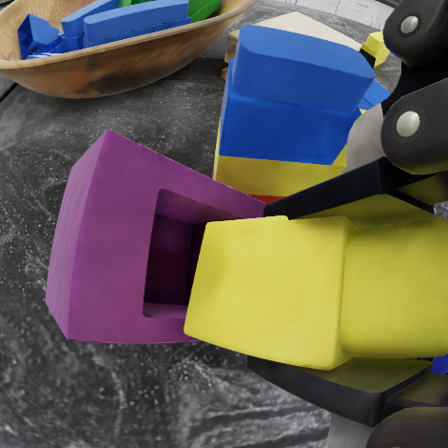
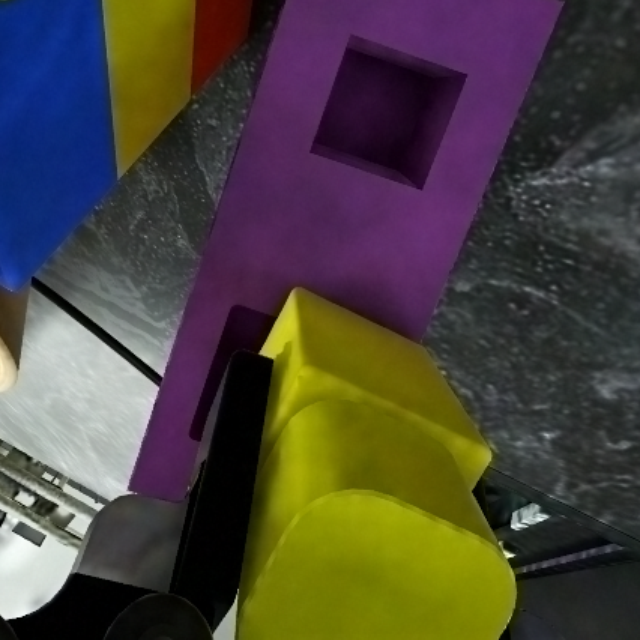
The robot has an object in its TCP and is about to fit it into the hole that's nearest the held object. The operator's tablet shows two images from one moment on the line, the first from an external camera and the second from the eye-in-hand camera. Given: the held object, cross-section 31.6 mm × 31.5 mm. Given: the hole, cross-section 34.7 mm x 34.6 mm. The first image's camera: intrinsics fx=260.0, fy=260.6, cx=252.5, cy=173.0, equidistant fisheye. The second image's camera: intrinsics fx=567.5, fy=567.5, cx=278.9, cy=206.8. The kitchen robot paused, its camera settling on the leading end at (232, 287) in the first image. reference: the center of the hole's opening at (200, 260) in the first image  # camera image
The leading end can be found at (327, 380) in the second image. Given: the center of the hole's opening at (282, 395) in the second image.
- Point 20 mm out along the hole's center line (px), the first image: (253, 261)
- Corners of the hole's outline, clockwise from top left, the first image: (159, 186), (243, 217), (236, 316), (142, 317)
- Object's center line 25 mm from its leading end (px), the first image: (309, 293)
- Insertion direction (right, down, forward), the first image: [-0.78, 0.22, 0.59]
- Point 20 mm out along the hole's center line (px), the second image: (280, 451)
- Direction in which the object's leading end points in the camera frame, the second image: [-0.01, -0.16, 0.99]
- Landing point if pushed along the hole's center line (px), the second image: (326, 369)
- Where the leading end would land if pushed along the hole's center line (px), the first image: (221, 286)
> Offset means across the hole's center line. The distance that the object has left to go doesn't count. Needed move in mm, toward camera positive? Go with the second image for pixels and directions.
-6.2 mm
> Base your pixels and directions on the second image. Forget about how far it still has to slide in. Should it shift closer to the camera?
No
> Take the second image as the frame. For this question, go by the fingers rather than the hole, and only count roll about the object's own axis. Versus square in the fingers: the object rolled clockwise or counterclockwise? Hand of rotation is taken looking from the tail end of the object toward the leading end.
Clockwise
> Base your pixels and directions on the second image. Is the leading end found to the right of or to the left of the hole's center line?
Right
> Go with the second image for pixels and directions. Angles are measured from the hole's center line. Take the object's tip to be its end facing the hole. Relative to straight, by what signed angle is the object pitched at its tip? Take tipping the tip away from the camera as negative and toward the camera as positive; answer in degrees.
-2°
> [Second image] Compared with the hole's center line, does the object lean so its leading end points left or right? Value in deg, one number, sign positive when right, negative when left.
-2
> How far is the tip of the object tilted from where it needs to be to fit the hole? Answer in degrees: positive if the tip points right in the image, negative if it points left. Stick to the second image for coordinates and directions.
-2°
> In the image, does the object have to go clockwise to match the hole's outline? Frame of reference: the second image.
No.
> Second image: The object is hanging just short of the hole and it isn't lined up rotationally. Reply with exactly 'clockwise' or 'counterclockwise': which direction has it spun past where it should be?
clockwise
